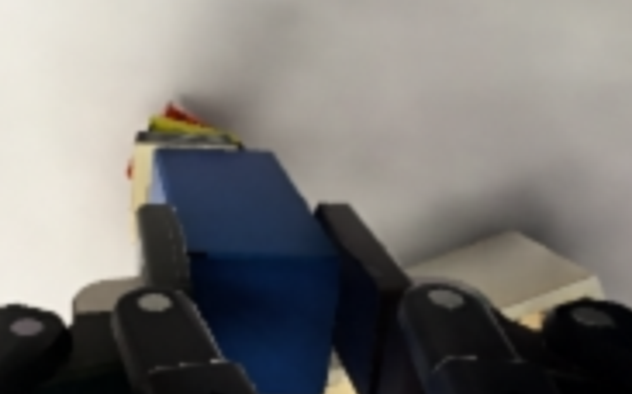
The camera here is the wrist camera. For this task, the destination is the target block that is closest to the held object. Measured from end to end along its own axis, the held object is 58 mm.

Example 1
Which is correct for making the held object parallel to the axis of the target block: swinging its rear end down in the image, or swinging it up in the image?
Up

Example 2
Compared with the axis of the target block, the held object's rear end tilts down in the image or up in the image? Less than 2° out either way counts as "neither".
Down

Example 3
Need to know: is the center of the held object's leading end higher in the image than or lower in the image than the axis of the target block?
Higher

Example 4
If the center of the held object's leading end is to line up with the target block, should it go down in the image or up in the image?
Down

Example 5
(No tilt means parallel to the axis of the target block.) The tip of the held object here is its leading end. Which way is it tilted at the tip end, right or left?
left

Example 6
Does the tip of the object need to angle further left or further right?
Further right
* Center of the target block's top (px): (184, 195)
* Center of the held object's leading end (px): (208, 204)
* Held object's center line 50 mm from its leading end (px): (246, 307)
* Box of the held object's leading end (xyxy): [144, 145, 275, 261]
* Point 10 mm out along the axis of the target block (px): (185, 202)

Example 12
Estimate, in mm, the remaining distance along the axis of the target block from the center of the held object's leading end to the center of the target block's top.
Unclear when looking along the axis: about 26 to 51 mm. A side view would help.
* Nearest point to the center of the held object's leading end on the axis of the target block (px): (188, 220)
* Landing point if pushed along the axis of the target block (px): (201, 181)
